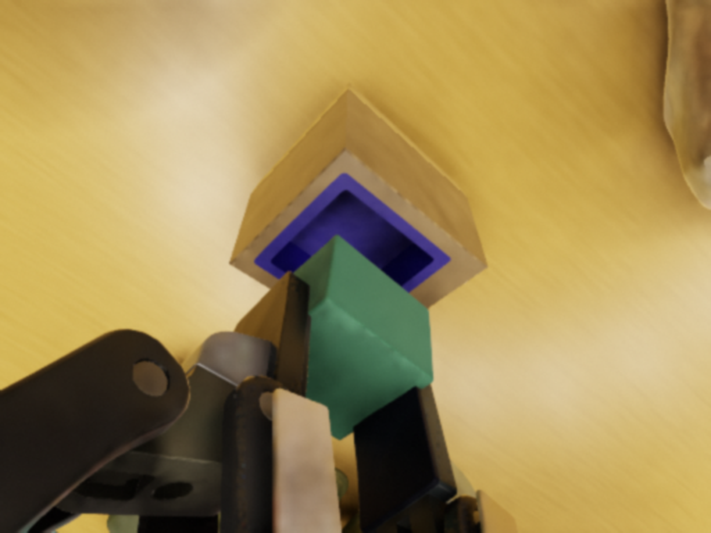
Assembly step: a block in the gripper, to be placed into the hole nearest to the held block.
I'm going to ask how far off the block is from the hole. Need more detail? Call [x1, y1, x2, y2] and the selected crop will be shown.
[170, 130, 470, 430]
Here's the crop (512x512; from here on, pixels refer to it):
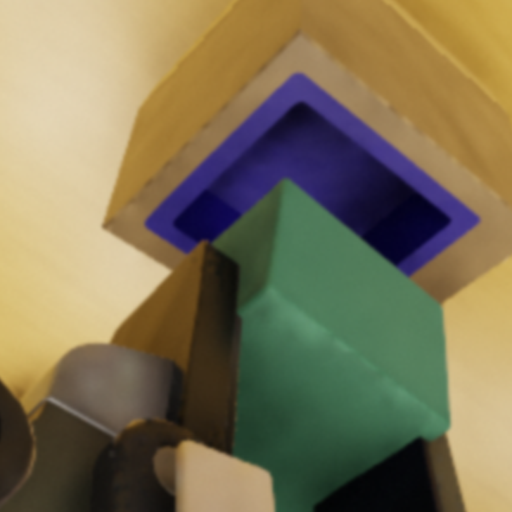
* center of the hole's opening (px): [312, 223]
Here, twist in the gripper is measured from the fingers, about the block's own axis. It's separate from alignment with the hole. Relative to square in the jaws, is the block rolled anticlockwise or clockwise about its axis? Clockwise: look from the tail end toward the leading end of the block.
clockwise
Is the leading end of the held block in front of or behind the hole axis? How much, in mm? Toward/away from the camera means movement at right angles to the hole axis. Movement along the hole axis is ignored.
0 mm
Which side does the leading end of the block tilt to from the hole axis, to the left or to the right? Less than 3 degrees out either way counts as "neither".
neither
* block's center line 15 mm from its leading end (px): [291, 369]
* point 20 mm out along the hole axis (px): [310, 304]
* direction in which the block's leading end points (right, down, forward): [0.03, -0.58, 0.81]
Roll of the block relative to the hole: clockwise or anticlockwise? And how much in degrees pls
1 degree clockwise
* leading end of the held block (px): [296, 302]
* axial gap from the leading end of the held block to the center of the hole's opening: 20 mm
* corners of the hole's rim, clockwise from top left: [167, 224], [300, 98], [457, 222], [321, 323]
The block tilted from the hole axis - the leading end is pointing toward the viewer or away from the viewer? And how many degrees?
5 degrees away
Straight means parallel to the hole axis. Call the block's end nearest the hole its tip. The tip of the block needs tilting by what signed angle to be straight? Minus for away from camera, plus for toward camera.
+5°
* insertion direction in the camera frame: [0.01, -0.65, 0.76]
